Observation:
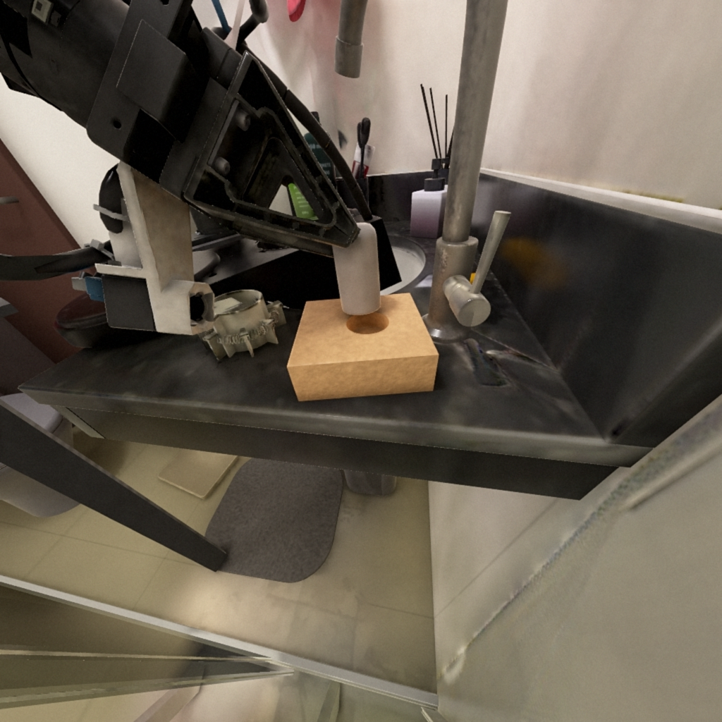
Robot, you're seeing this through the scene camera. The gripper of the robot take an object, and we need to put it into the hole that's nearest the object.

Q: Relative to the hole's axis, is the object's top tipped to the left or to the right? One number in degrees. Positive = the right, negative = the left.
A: -2

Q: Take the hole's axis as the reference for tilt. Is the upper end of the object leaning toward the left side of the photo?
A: Yes

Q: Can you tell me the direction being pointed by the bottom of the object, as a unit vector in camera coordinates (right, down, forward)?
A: [0.11, 0.83, 0.55]

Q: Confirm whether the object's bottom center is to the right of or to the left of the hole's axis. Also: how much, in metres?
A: left, 0.0036 m

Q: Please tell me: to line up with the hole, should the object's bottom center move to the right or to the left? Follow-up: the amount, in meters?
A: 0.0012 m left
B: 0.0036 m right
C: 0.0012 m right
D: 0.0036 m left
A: B

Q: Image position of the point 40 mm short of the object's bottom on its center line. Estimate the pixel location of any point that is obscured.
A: (355, 249)

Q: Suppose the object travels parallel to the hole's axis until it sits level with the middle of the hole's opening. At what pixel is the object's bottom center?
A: (361, 311)

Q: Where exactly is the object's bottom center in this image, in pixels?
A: (361, 308)

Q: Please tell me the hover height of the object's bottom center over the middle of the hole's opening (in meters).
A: 0.0027 m

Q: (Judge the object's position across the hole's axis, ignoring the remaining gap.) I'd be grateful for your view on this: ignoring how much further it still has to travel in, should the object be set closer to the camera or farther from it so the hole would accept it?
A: closer

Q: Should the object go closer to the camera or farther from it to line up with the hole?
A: Closer

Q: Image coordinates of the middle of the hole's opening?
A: (367, 322)

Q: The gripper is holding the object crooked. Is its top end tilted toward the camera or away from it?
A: away

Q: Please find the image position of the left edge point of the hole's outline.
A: (346, 323)

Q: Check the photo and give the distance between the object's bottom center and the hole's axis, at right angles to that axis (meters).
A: 0.0171 m
